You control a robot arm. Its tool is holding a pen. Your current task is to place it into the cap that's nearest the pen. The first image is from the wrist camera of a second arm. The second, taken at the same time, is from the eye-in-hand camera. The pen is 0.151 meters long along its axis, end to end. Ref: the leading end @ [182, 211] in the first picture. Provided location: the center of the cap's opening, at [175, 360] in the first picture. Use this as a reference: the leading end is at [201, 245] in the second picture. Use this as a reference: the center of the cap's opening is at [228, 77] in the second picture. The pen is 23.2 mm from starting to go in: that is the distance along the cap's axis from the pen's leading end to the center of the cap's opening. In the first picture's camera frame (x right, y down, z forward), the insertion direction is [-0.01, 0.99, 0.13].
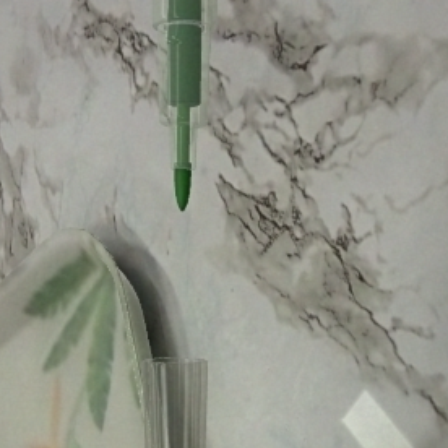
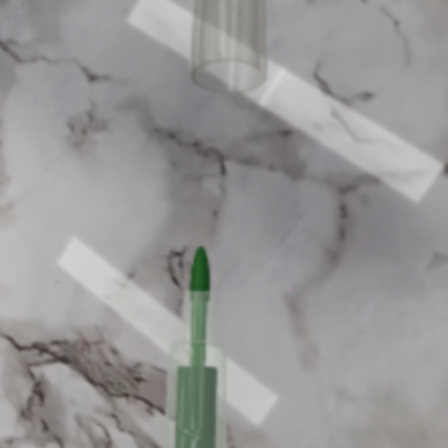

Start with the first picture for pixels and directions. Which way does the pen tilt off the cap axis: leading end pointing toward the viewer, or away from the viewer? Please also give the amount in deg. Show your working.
Leading end at [182, 211]
20 mm back along its center line: [183, 76]
If it were straight, that would be at [182, 76]
The difference has a component of 0.1 px toward the viewer
At about 1.49 px/mm, that's 0.1 / 1.49 = 0.1 mm
Its back end leans asin(0.1 / 20) = 0° that way
Answer: 0 deg

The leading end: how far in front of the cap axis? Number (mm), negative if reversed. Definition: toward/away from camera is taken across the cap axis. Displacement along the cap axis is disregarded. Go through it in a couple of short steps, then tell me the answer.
The first picture: leading end at [182, 211], cap at [175, 360]
The second picture: leading end at [201, 245], cap at [228, 77]
Let g be the gap along the axis, d the offset away from the first picture's camera, and s the offset to the right in the first picture
s ≈ 1.1 mm
In the first picture it looks 22.9 mm out along the axis: 1.0 g + 0.08 d = 22.9
In the second picture it looks -3.1 mm across the axis (right is positive): 0.94 d - 0.33 s = -3.1
Solving: g = 23.1 mm, d = -2.9 mm
Answer: +2.9
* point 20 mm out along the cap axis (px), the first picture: [175, 233]
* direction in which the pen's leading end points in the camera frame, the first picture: [-0.02, 0.99, 0.13]
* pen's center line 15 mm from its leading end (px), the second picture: [197, 359]
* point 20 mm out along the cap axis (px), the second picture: [225, 222]
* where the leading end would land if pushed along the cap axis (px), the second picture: [205, 77]
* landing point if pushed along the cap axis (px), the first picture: [182, 362]
